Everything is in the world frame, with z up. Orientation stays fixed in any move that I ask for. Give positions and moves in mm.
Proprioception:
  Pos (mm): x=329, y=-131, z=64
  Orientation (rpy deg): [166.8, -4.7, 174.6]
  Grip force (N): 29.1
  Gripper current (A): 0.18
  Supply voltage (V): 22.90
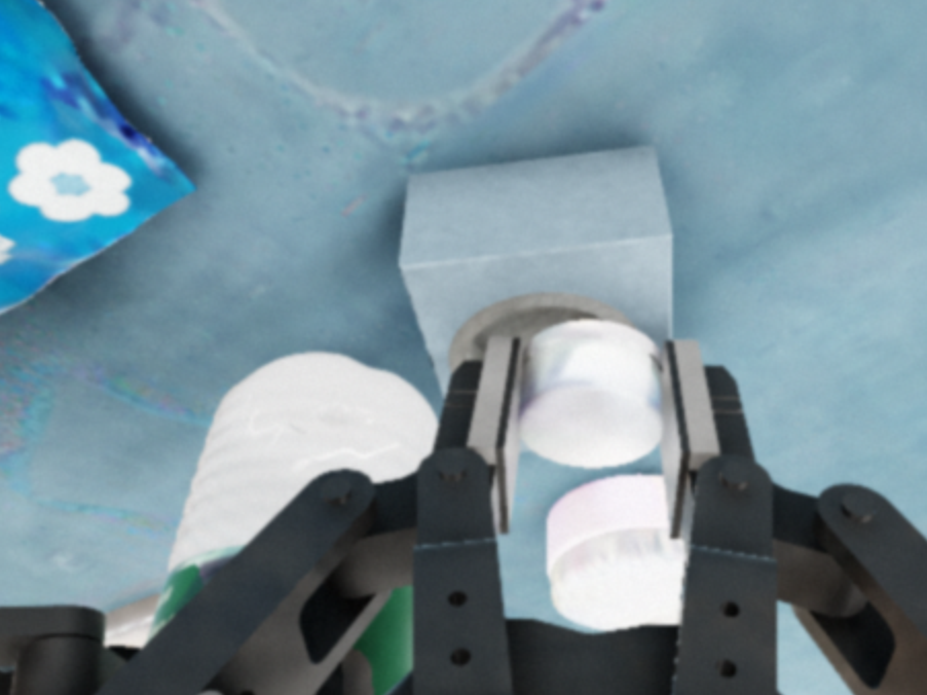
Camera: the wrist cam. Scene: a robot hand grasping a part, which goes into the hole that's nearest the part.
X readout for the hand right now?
329 mm
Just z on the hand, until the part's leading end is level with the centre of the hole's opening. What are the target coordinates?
x=329, y=-131, z=61
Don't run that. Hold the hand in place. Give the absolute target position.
x=329, y=-131, z=64
